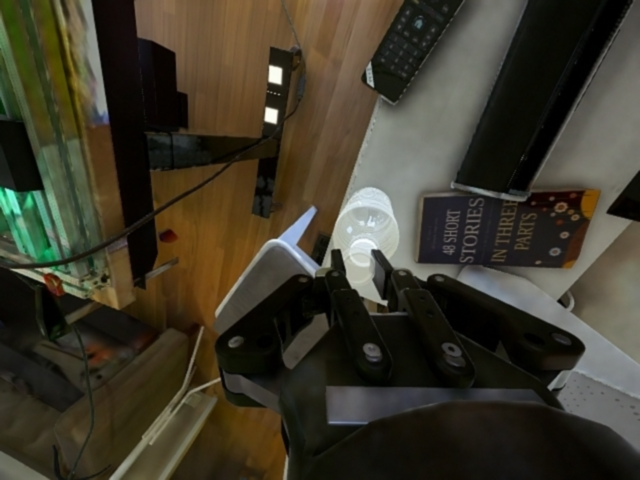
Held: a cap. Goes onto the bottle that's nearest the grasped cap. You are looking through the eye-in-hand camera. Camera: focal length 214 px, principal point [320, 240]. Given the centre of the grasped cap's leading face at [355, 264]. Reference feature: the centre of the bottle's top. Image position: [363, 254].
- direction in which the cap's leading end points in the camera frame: [-0.02, -0.18, 0.98]
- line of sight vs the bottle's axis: 24°
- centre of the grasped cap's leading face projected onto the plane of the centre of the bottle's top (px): [356, 260]
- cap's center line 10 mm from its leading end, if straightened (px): [354, 270]

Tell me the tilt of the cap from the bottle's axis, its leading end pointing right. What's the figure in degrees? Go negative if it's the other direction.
-14

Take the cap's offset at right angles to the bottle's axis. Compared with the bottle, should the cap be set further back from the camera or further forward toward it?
Further forward

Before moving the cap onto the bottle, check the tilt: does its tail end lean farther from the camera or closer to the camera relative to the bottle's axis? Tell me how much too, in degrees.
closer, 12°

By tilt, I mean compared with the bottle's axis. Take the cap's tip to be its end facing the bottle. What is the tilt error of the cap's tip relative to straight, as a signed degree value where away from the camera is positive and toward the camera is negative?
+12°
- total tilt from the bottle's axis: 18°
